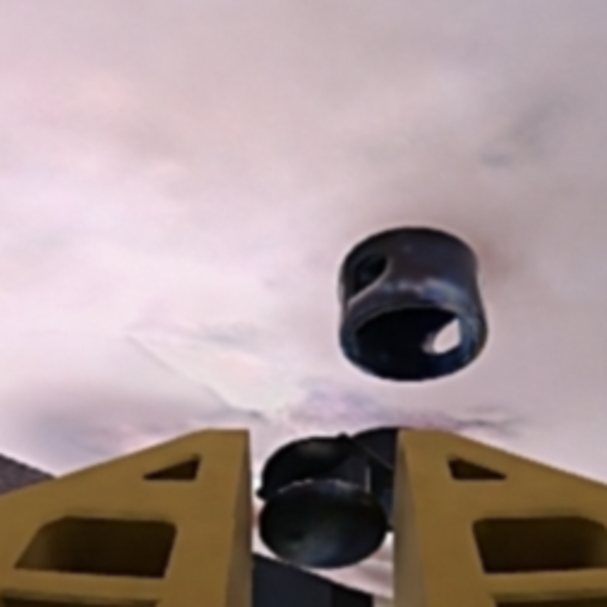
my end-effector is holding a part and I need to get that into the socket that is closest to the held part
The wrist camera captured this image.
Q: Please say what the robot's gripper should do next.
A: Tilt the part's back end 16 deg to the far side, pivoting on its leading end. Move the part 9.9 mm right and 6.2 mm to the near side. Then slide it straight in.
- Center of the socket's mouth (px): (413, 344)
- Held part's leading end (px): (323, 478)
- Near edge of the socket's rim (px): (415, 306)
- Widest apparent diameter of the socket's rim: 123 px
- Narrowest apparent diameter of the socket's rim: 69 px
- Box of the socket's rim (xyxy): [352, 307, 474, 377]
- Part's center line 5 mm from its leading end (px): (323, 513)
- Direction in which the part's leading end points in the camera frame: [-0.01, -0.49, 0.87]
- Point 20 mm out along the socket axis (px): (422, 512)
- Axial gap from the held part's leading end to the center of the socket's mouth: 12.9 mm
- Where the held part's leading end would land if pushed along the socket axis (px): (324, 376)
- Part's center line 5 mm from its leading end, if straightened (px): (322, 520)
